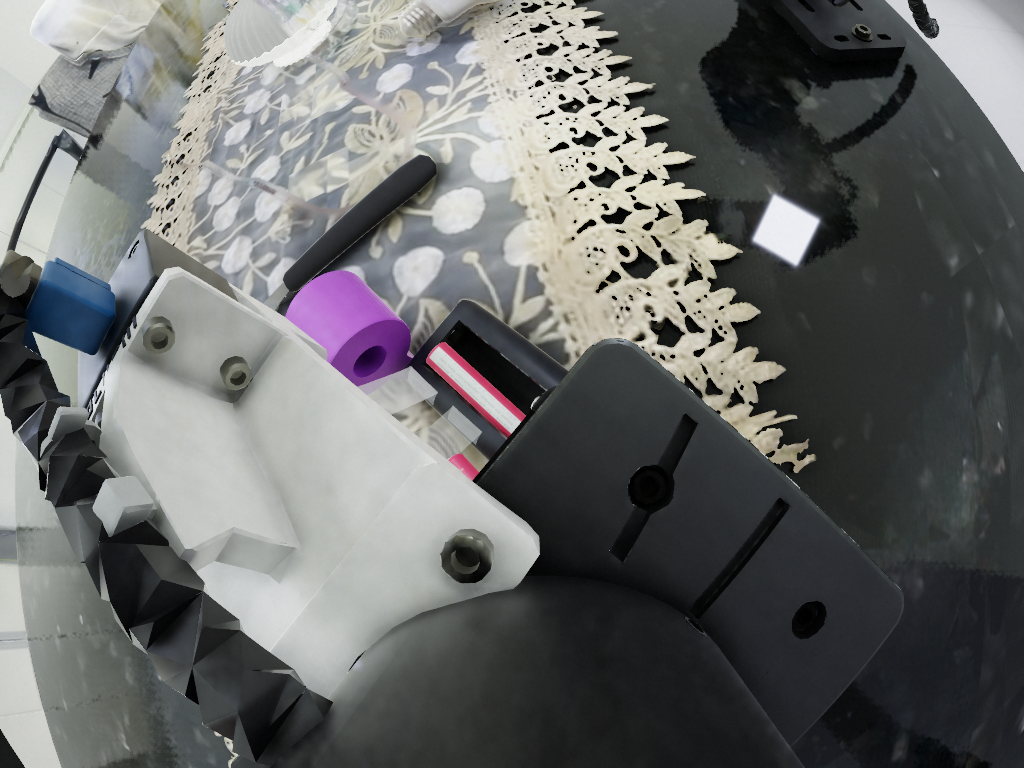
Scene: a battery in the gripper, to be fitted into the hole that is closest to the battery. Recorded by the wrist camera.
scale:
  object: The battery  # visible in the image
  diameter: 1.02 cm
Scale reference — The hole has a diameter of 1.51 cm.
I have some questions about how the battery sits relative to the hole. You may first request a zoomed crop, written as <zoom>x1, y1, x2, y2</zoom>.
<zoom>300, 290, 480, 470</zoom>
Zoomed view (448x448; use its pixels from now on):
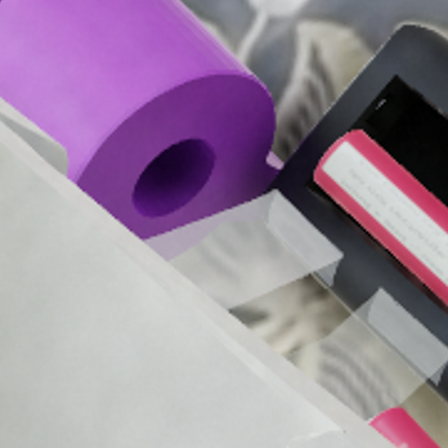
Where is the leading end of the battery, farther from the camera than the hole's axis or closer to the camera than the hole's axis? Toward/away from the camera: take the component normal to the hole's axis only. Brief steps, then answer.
Leading end at (369, 425), hole at (174, 178)
Gap along the axis ≈ 47.0 mm
Pushed straight in, it lands at (176, 211)
Its miss has a component of 25.9 px farther from the camera
Scale that way ≈ 3.55 px/mm
Offset = 25.9 / 3.55 = 7.3 mm
Final answer: farther
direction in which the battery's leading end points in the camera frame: [-0.68, -0.65, 0.34]
